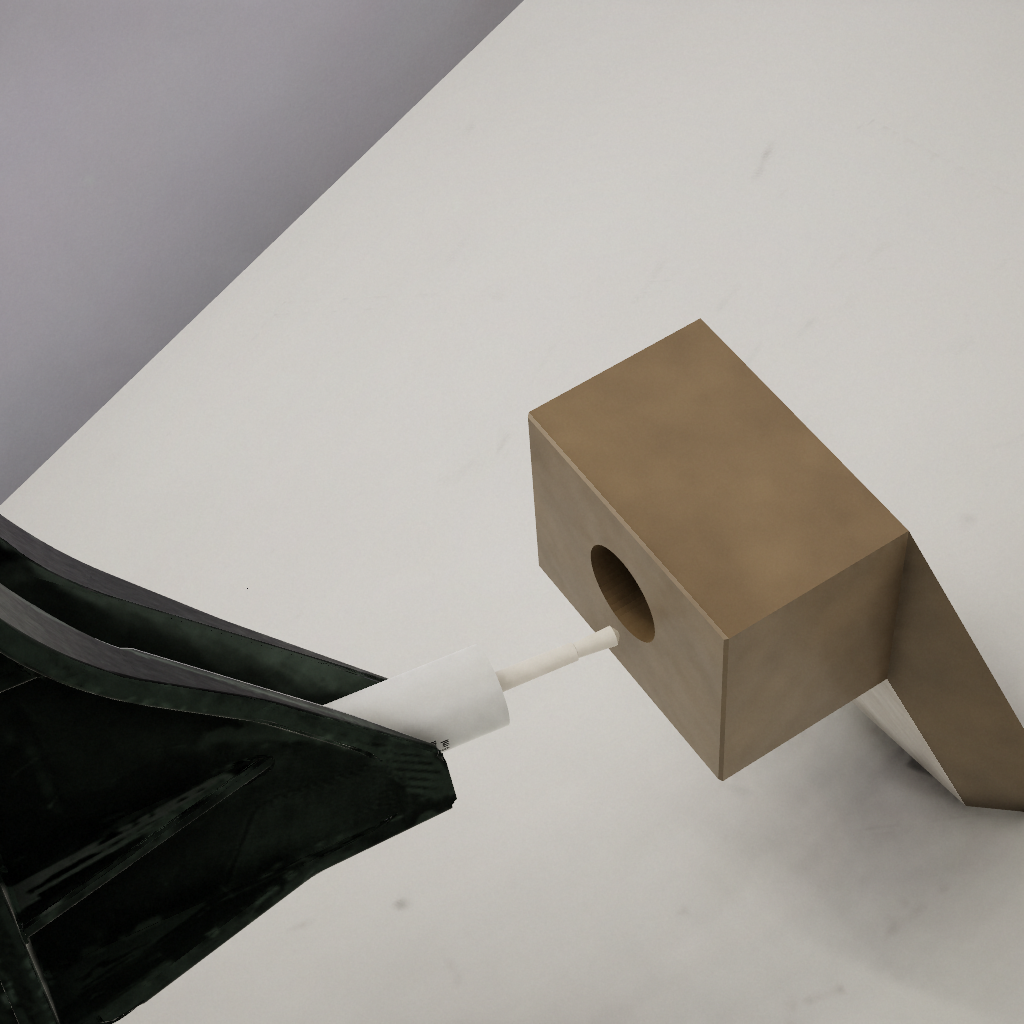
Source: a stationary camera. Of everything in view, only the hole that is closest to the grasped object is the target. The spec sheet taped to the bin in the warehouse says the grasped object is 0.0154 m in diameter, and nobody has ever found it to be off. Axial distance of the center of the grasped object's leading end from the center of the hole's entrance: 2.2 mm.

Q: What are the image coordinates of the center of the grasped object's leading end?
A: [618, 633]

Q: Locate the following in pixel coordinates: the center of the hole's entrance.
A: [622, 593]

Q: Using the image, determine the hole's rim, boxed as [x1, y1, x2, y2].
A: [590, 544, 654, 642]

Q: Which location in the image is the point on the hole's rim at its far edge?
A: [607, 603]

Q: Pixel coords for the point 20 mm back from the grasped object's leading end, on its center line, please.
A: [516, 674]

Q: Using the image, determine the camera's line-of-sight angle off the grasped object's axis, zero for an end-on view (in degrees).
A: 76

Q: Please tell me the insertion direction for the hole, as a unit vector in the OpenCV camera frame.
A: [0.83, -0.47, 0.29]

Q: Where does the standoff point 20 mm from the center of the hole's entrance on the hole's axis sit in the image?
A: [528, 649]

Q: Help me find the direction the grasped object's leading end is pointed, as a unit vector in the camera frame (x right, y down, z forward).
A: [0.91, -0.35, 0.22]

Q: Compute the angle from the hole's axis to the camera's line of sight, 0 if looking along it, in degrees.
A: 71

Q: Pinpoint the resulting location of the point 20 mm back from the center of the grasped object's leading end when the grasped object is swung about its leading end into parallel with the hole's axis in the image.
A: [525, 688]

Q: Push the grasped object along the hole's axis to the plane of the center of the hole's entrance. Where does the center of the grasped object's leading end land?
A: [628, 627]

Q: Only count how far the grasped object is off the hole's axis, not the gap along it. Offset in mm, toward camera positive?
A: -6.7 mm

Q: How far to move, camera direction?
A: 6.7 mm toward the camera.

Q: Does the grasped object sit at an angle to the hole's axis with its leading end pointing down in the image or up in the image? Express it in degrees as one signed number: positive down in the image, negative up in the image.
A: +8

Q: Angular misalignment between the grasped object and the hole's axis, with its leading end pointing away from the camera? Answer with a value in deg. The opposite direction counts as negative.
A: -4

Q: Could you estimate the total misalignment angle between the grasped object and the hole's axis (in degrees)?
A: 9
